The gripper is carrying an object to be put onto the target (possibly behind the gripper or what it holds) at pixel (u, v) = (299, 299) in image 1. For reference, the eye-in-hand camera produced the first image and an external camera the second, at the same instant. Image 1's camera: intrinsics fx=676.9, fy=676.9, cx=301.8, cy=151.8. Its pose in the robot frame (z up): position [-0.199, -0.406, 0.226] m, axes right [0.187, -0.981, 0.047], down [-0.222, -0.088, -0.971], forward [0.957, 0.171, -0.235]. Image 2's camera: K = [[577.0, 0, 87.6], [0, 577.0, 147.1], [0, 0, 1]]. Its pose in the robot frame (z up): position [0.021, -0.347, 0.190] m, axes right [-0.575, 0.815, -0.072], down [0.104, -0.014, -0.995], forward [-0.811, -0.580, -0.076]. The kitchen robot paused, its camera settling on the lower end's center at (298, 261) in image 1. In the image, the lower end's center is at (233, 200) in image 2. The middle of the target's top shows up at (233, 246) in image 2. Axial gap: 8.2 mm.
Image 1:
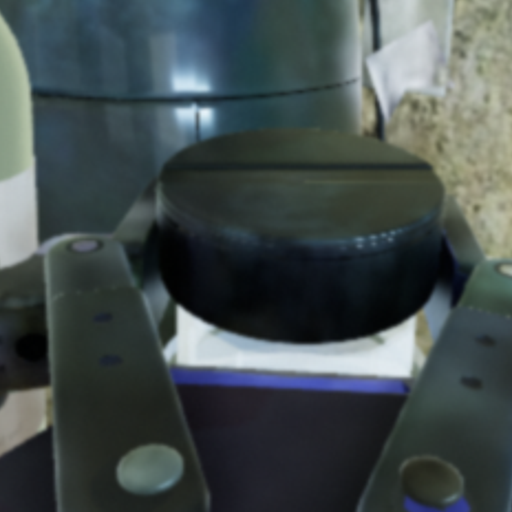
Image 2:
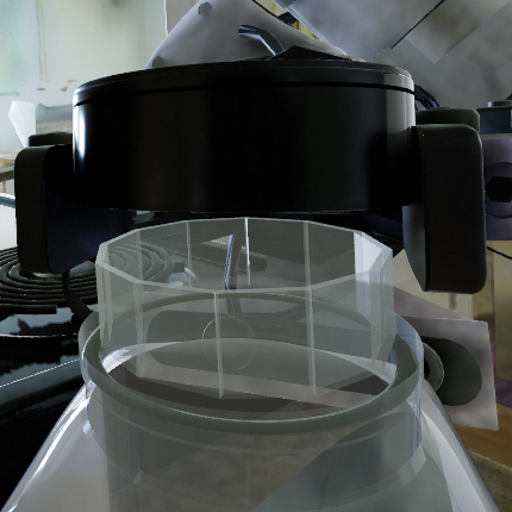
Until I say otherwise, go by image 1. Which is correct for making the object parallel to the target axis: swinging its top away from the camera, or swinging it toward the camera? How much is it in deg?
7° away

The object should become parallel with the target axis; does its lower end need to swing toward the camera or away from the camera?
Toward
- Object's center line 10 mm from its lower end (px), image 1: (300, 216)
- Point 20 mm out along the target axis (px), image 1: (303, 206)
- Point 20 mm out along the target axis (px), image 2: (227, 132)
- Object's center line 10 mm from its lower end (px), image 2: (232, 142)
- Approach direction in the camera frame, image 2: [0.07, 0.99, 0.08]
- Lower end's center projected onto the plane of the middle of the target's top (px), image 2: (236, 247)
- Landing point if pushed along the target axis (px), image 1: (296, 298)
